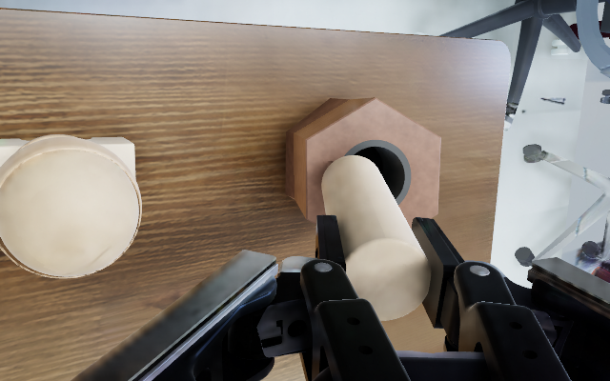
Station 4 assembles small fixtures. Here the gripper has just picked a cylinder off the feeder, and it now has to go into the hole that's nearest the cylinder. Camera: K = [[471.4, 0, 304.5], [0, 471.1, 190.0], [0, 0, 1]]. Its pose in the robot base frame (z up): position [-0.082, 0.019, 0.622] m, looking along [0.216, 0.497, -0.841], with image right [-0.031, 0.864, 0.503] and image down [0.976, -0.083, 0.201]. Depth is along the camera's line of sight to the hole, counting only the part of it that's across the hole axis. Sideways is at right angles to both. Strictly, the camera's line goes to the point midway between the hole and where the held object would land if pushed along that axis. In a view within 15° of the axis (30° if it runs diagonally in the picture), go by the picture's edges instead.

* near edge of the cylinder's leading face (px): [326, 168]

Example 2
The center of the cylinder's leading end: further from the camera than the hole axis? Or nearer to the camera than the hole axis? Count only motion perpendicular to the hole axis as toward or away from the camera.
nearer

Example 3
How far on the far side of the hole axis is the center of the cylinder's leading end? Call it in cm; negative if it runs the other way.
-0.97

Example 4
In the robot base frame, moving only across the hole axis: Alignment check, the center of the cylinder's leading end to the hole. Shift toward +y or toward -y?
+y

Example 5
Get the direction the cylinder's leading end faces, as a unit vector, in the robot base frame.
[-0.14, 0.48, -0.87]
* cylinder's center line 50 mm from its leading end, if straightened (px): [380, 204]
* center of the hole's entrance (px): [374, 178]
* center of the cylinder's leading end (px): [351, 183]

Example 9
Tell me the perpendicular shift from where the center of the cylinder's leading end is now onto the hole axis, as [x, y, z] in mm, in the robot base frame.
[-2.1, 11.5, 4.8]
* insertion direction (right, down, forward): [-0.13, -0.17, 0.98]
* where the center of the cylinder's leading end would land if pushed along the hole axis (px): [349, 182]
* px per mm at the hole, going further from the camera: 1.9
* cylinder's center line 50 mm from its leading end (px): [366, 227]
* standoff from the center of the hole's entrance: 0.43 cm
